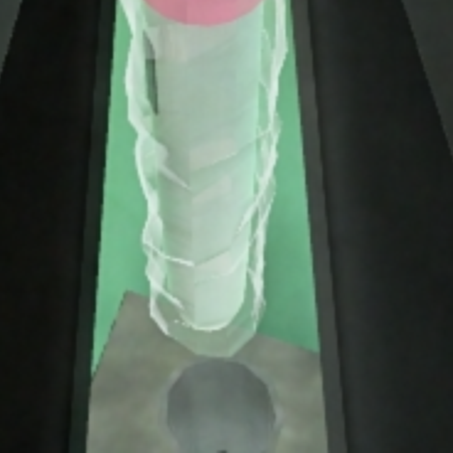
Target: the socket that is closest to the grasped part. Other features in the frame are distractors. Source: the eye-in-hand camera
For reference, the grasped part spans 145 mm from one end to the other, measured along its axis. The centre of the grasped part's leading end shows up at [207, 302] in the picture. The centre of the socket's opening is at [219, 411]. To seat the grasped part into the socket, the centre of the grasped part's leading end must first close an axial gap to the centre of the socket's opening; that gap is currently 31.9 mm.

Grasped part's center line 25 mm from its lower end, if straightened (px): [198, 206]
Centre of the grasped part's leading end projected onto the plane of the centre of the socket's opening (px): [216, 400]
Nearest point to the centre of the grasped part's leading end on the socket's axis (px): [211, 313]
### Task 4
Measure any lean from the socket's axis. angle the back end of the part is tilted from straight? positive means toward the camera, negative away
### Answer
+7°
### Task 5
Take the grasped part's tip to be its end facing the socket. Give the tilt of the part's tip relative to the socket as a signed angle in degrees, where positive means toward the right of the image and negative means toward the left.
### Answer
-2°
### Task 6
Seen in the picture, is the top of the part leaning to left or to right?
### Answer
right
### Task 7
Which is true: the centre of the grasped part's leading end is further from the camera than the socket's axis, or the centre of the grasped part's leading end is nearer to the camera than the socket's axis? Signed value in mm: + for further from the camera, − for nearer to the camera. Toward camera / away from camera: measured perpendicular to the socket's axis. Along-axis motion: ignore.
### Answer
1.8
